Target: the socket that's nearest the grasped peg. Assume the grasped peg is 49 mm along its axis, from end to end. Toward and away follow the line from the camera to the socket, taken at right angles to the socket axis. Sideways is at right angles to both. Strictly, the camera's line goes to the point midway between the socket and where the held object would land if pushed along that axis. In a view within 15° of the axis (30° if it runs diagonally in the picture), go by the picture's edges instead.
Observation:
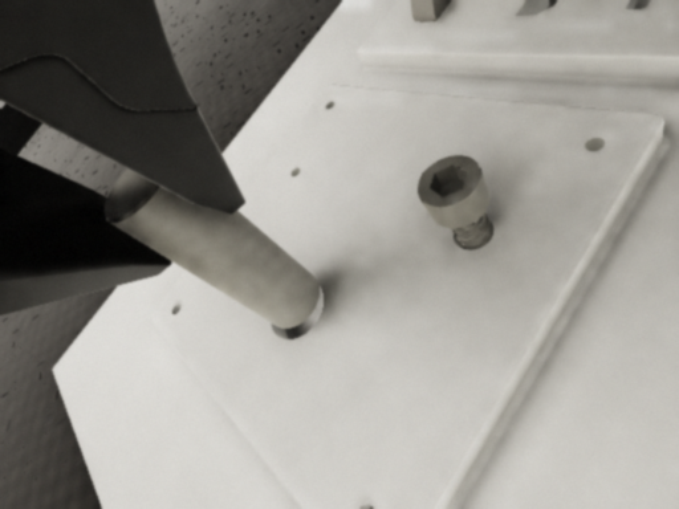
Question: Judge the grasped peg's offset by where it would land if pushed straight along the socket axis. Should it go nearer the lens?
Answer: No

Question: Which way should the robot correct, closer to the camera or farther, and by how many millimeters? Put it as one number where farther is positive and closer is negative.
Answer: +1.6 mm

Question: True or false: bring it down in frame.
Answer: True

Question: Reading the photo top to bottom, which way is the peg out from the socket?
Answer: Toward the top

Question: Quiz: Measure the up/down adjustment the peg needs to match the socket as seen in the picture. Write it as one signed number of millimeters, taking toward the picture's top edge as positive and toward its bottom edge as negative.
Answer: -1.5 mm
